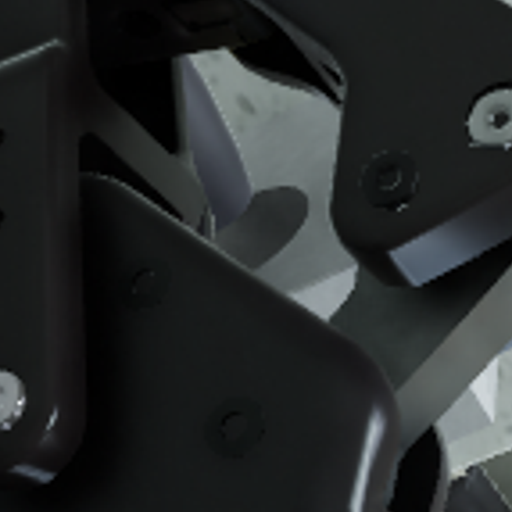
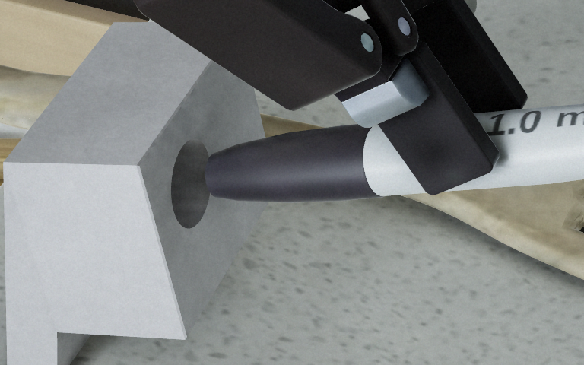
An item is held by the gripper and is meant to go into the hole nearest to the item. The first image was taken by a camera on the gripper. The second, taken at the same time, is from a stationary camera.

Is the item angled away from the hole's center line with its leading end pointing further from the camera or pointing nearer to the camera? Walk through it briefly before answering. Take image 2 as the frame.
If it were straight, the item would be seen about 65° from end-on
It's seen about 59° from end-on
Its back end leans 65 - 59 = 6° nearer to the camera, so its leading end points further from the camera
Answer: Further
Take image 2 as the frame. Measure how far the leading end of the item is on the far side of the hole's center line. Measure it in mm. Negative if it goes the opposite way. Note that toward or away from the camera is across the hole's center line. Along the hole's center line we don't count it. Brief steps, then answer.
Image 2: leading end at (216, 175), hole at (191, 183)
Image 1: leading end at (217, 207), hole at (238, 237)
Let g be the gap along the axis, d the offset away from image 2's camera, and s the offset downward in image 2
s ≈ -2.5 mm
In image 2 it looks 6.8 mm out along the axis: 0.9 g + 0.43 d = 6.8
In image 1 it looks 0.0 mm across the axis (right is positive): -0.59 d + 0.81 s = 0.0
Solving: g = 9.2 mm, d = -3.4 mm
Answer: -3.4
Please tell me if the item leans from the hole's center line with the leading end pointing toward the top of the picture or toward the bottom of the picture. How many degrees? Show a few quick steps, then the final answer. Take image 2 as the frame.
Leading end at (216, 175)
50 mm back along its center line: (376, 159)
If it were straight, that would be at (384, 179)
The difference has a component of 19.6 px toward the top of the picture
At about 3.71 px/mm, that's 19.6 / 3.71 = 5.3 mm
Its back end leans asin(5.3 / 50) = 6° that way, so its leading end points toward the bottom of the picture
Answer: 6° down
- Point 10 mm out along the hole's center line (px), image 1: (208, 195)
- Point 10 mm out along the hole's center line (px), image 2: (223, 184)
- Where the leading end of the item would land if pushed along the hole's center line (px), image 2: (186, 174)
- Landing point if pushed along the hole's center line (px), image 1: (245, 247)
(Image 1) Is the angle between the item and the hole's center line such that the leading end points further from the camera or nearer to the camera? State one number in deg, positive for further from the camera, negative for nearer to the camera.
9
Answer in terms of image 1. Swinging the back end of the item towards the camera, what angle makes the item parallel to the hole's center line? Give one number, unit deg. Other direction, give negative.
-9
